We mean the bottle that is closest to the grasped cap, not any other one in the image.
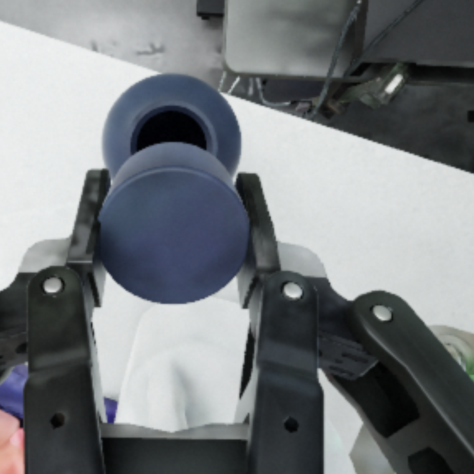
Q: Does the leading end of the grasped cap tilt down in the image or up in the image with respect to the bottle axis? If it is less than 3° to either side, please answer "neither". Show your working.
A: Leading end at (172, 203)
20 mm back along its center line: (173, 228)
If it were straight, that would be at (173, 213)
The difference has a component of 15.3 px down in the image
At about 3.4 px/mm, that's 15.3 / 3.4 = 4.5 mm
Its back end leans asin(4.5 / 20) = 13° that way, so its leading end points up in the image
Answer: Up
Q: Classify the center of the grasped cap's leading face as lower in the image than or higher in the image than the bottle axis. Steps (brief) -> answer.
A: Leading end at (172, 203), bottle at (171, 147)
Gap along the axis ≈ 25.4 mm
Pushed straight on, it lands at (172, 193)
Its miss has a component of 45.9 px down in the image
Scale that way ≈ 2.52 px/mm
Offset = 45.9 / 2.52 = 18.2 mm
Answer: Lower
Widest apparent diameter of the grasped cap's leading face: 125 px
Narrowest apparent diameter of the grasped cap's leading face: 116 px
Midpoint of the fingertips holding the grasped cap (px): (173, 187)
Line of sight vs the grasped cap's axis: 22°
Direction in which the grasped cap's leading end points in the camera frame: [-0.01, -0.38, 0.92]
